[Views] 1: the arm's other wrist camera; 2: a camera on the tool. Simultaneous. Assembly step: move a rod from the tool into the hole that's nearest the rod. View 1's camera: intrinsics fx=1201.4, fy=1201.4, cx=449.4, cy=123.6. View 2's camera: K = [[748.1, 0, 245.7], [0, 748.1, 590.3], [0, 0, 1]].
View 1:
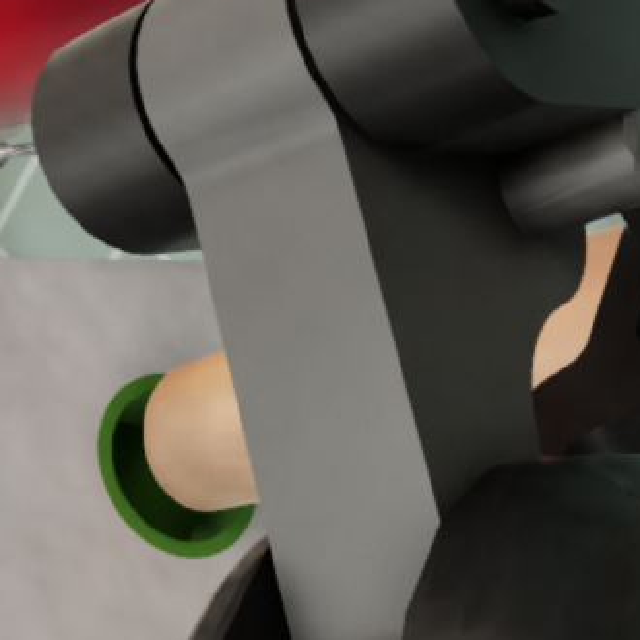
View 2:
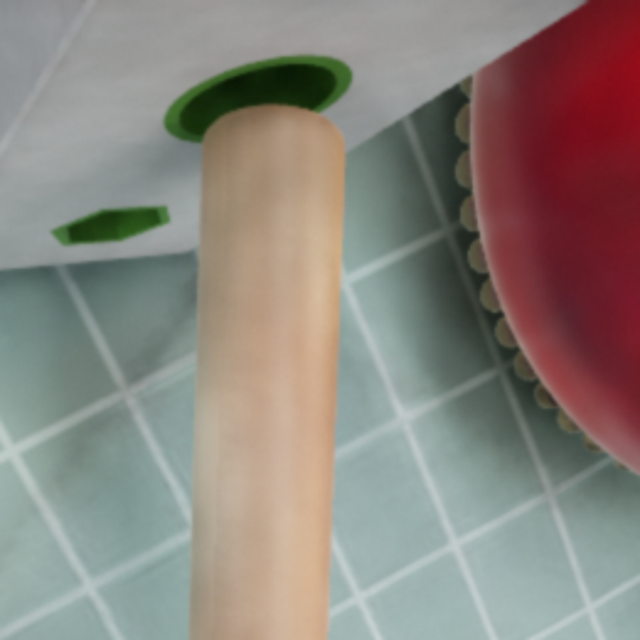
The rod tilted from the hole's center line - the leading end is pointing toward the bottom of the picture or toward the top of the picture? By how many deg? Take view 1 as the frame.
13.8° up
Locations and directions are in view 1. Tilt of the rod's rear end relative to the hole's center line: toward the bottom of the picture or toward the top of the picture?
Down
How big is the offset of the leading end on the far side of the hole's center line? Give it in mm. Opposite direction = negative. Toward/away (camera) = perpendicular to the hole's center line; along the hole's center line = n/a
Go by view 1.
+1.1
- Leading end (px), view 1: (192, 437)
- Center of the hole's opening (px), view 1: (181, 462)
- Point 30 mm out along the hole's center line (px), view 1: (293, 388)
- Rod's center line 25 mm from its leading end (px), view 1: (300, 410)
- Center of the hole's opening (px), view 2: (257, 103)
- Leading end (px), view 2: (274, 130)
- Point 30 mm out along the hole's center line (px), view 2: (290, 288)
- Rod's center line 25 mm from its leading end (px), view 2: (269, 283)
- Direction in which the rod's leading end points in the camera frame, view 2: [0.03, -0.98, -0.18]
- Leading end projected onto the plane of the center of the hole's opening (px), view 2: (269, 104)
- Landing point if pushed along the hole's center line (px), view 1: (178, 447)
